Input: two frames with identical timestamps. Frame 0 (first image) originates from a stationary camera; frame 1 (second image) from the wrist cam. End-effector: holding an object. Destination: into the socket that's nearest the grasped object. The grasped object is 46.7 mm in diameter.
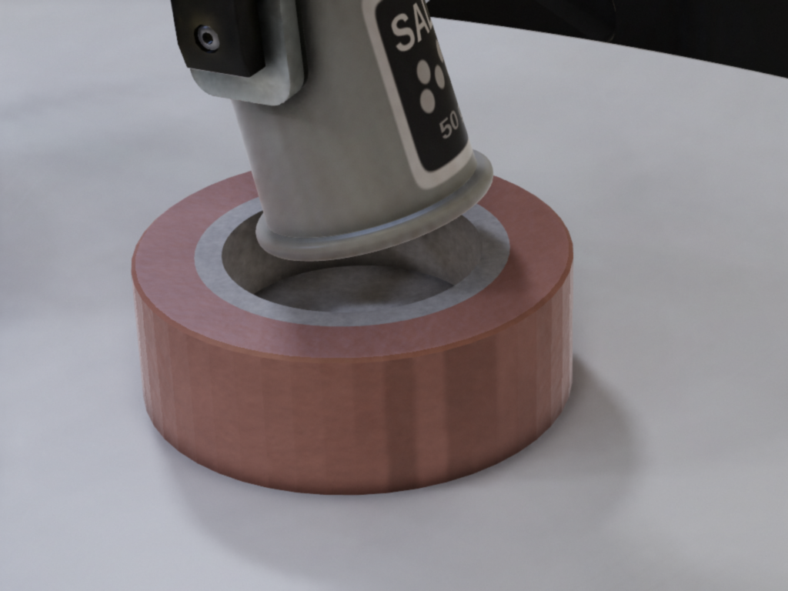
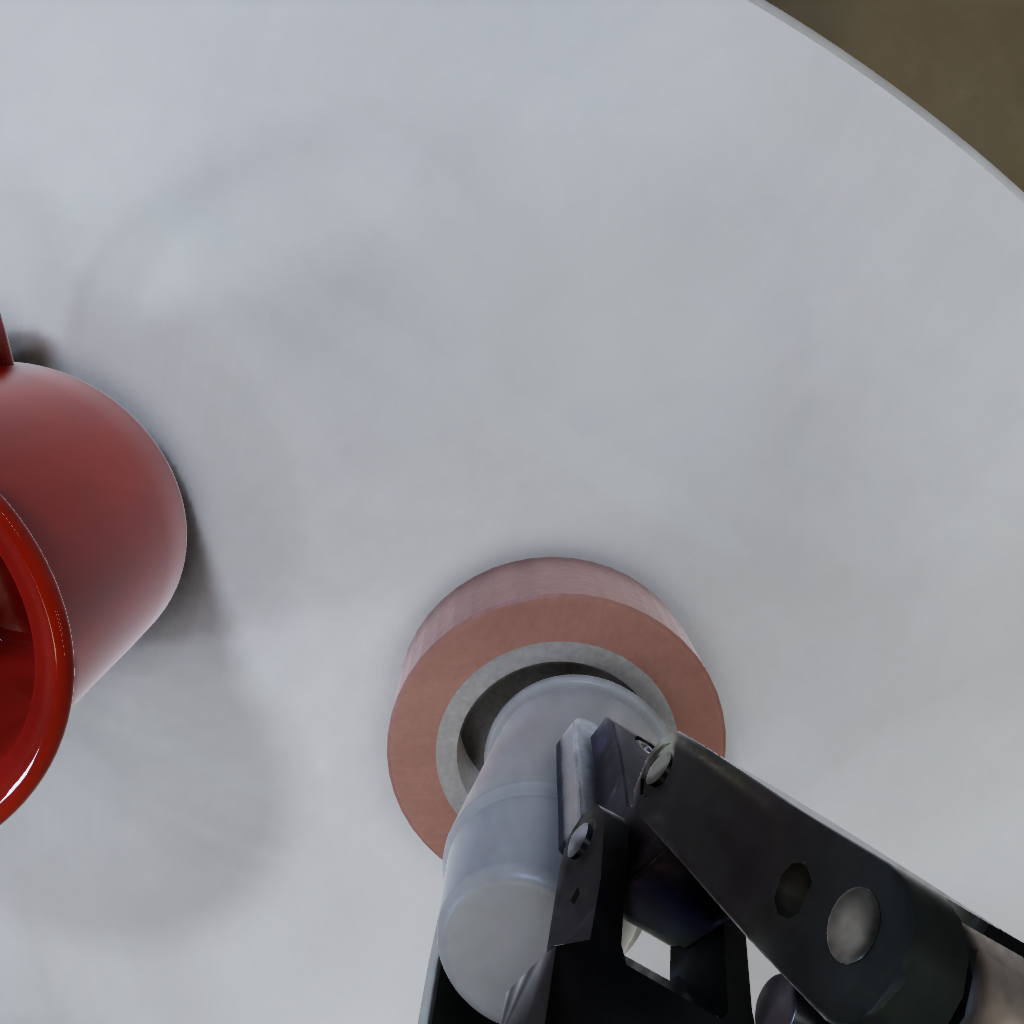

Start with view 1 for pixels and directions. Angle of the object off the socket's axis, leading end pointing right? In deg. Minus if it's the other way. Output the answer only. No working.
+13.9
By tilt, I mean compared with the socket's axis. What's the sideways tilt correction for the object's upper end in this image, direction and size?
Right, 13.9°
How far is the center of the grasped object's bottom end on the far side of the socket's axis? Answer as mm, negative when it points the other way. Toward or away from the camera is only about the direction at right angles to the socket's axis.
+1
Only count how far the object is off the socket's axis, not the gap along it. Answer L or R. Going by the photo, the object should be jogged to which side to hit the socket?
L
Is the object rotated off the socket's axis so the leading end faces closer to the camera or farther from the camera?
closer
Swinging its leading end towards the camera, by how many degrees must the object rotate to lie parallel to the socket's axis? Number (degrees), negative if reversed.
-7.6
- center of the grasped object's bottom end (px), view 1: (377, 212)
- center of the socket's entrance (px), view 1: (352, 248)
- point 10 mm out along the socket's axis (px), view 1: (350, 201)
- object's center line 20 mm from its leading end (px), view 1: (348, 115)
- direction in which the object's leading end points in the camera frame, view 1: [0.27, 0.89, 0.35]
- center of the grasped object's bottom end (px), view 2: (581, 765)
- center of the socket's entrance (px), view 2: (557, 753)
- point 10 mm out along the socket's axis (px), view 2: (560, 776)
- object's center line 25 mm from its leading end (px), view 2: (564, 815)
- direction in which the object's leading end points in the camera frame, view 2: [0.22, -0.13, 0.97]
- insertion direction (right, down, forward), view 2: [-0.03, -0.26, 0.97]
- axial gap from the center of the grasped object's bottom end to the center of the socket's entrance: 7 mm
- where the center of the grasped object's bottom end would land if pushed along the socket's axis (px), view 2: (578, 750)
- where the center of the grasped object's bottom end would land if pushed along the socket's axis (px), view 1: (378, 245)
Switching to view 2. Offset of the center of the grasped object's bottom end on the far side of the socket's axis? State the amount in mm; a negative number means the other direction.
0
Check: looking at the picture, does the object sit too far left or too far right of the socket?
Too far right
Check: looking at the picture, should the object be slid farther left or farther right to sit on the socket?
Farther left
